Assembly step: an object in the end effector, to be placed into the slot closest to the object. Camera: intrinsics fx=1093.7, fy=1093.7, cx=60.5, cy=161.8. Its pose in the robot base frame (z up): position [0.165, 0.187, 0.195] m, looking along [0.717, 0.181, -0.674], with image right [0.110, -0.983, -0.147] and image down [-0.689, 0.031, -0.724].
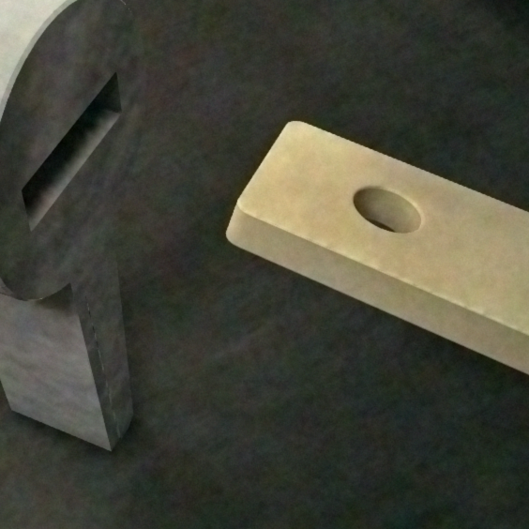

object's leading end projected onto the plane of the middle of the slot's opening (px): [84, 129]
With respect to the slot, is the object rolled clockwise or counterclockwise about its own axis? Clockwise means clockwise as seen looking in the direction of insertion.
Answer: clockwise
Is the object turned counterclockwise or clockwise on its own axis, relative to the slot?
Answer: clockwise
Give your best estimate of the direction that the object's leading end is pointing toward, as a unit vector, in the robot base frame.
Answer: [0.35, 0.90, 0.25]
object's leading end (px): [255, 175]
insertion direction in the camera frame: [-0.86, -0.25, 0.45]
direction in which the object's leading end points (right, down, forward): [-0.89, -0.39, 0.24]
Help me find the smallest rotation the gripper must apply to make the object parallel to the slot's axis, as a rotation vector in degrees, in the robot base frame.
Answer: [-13, 6, -2]
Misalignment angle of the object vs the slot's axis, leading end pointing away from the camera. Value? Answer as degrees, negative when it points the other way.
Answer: -12
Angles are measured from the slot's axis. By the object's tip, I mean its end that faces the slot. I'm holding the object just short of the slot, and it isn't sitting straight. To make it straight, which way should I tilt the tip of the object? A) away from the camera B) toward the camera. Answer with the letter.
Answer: A
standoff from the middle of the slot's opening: 29.0 mm
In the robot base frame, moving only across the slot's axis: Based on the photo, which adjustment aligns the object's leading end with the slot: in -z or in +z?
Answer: -z
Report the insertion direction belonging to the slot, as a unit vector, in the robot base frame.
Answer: [0.40, 0.92, 0.00]
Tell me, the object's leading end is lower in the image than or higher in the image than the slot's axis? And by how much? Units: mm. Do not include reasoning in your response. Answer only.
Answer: higher, 3.4 mm
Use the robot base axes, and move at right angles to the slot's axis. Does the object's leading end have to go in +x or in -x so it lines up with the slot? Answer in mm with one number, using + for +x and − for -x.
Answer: -3.1
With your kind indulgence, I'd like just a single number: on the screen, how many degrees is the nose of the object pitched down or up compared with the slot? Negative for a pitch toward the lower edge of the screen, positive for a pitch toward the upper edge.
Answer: +8°
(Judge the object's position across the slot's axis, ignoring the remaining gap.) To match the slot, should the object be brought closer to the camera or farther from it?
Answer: Closer
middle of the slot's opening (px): [75, 148]
